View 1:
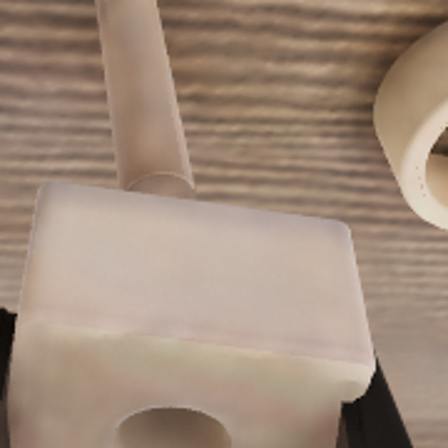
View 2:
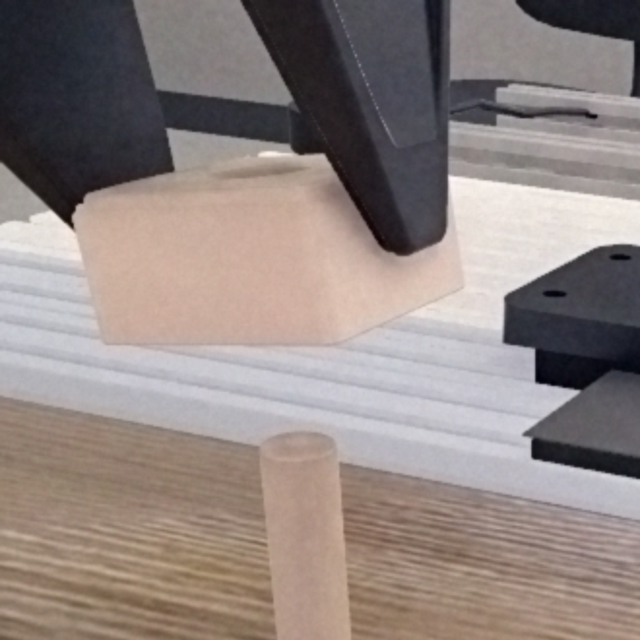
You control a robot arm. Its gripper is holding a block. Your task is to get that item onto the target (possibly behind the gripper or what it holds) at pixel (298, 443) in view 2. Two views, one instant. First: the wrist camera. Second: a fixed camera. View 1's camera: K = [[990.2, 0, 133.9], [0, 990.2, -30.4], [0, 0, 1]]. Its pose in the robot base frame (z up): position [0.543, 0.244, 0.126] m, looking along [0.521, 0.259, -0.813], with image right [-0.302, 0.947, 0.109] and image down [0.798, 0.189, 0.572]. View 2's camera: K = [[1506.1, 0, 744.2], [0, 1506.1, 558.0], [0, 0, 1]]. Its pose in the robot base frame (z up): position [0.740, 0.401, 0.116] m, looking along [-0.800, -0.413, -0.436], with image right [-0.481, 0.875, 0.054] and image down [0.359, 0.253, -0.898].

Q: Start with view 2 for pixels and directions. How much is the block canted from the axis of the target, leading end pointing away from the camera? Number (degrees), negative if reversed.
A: -6

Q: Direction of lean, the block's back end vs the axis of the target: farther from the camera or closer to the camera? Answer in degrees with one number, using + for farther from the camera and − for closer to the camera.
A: +6

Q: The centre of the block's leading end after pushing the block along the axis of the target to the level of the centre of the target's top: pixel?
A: (302, 437)

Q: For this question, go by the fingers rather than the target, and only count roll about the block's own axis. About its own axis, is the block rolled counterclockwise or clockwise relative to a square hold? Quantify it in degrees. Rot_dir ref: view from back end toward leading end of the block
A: Clockwise, 10°

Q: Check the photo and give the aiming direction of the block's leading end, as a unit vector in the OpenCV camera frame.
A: [0.08, 0.93, 0.37]

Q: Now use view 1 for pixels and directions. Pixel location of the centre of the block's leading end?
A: (174, 298)

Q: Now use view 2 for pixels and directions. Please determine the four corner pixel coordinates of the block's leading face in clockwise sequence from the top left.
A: (95, 345), (259, 287), (473, 285), (334, 347)

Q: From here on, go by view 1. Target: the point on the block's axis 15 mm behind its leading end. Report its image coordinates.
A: (173, 437)

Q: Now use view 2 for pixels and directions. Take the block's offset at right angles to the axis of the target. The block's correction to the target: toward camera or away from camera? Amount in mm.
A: Toward camera, 2.0 mm.

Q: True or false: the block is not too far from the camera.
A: False

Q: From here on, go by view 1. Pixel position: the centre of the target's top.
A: (159, 201)

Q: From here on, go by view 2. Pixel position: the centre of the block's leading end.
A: (292, 314)

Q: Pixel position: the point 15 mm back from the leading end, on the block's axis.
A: (266, 177)

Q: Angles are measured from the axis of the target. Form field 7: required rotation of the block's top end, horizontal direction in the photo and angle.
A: Right, 6°

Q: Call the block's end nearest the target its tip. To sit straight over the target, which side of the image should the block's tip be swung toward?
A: Left

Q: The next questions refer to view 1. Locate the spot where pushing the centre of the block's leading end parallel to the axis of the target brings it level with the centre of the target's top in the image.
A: (155, 189)

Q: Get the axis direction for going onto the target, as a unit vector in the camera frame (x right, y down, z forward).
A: [-0.11, -0.57, 0.81]

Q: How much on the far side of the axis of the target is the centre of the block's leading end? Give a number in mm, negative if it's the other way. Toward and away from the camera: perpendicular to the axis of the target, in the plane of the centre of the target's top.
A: -2.1

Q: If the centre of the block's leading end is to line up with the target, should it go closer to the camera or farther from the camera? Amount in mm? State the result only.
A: Farther, 2.1 mm
